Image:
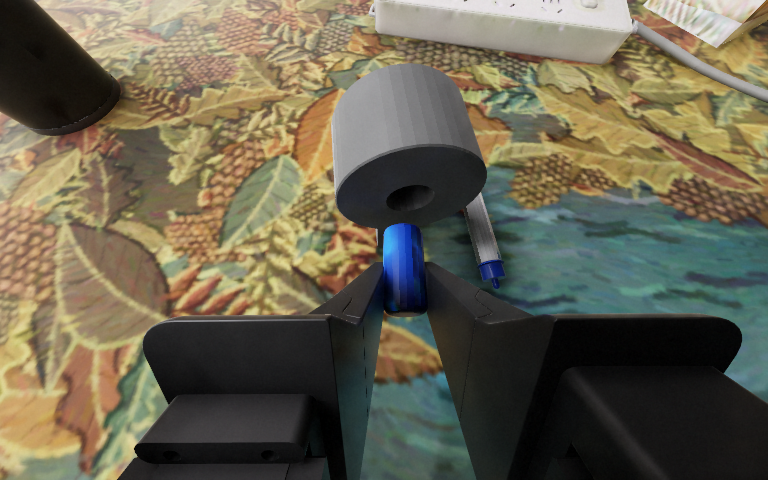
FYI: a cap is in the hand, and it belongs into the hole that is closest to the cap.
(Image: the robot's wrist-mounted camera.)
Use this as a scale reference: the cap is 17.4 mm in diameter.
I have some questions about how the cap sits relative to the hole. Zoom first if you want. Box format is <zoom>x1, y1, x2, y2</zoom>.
<zoom>290, 160, 500, 370</zoom>
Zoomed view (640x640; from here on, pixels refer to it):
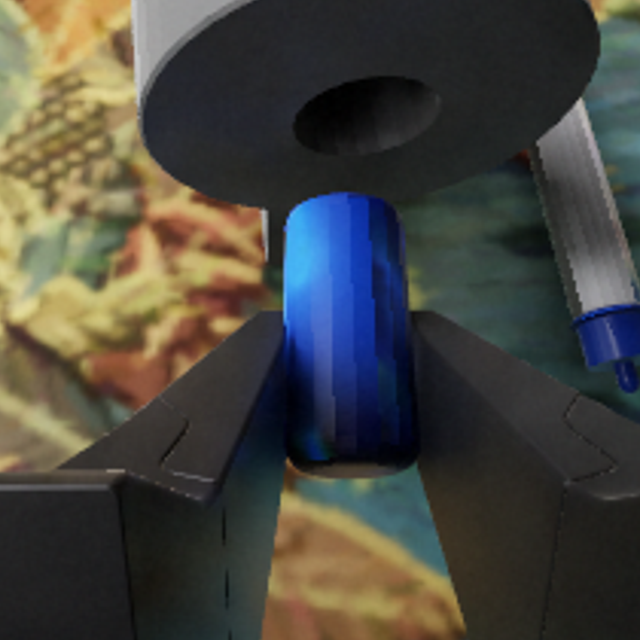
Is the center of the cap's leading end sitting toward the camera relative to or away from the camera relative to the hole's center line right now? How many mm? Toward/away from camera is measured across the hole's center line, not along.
5.6 mm away
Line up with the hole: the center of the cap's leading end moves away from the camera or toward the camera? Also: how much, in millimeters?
5.6 mm toward
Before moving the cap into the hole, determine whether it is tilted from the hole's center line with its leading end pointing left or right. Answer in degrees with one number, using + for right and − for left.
6
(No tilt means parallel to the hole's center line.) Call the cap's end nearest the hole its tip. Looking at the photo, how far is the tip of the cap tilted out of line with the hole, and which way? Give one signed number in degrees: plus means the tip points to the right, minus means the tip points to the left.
6°
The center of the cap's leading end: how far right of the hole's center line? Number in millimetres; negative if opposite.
-5.7
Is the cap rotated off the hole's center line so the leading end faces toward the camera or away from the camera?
away
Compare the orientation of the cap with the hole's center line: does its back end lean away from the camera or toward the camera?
toward
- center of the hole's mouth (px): (366, 119)
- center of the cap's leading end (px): (343, 220)
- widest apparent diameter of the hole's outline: 149 px
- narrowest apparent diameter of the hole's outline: 74 px
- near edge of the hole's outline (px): (361, 78)
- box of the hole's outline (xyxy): [292, 76, 440, 155]
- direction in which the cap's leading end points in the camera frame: [0.00, -0.90, 0.44]
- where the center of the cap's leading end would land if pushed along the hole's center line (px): (331, 144)
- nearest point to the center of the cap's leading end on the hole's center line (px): (380, 199)
